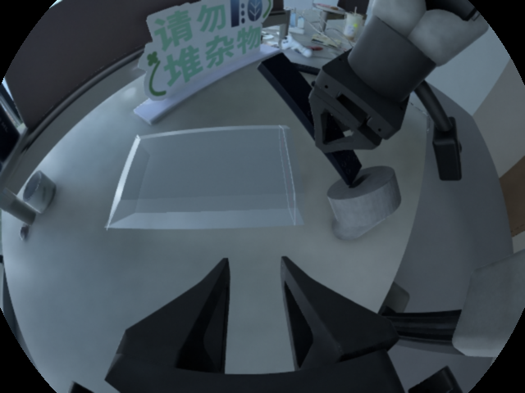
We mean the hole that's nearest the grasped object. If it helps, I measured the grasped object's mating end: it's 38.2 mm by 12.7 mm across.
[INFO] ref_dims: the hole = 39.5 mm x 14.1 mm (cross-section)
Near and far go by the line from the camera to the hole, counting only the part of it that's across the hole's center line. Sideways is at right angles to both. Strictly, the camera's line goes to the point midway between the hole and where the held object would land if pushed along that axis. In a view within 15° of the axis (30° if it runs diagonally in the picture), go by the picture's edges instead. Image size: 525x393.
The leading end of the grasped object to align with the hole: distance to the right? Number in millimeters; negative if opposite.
4.6
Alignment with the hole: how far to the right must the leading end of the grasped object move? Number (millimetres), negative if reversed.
4.6
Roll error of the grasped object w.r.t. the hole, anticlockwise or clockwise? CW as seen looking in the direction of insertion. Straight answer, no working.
anticlockwise
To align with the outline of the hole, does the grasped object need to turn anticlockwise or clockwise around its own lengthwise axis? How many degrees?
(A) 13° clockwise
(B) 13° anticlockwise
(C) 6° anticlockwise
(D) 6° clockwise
D
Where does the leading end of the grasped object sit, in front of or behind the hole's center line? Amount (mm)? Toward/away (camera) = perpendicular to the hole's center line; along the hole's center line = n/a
Can't tell exactly from this view: probably between 1.0 mm behind and 17.0 mm behind. I'd look again from closer, or from another side.
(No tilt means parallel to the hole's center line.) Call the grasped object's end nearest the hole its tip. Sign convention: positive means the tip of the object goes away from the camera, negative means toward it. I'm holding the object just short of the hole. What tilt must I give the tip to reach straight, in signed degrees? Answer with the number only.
-12
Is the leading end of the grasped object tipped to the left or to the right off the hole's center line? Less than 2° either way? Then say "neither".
right
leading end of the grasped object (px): (354, 175)
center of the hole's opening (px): (359, 180)
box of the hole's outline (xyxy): [348, 173, 370, 188]
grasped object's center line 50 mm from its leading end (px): (334, 143)
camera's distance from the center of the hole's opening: 25.1 cm
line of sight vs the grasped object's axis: 61°
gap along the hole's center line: 6.4 mm
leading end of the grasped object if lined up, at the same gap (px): (358, 175)
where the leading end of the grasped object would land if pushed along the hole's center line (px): (356, 180)
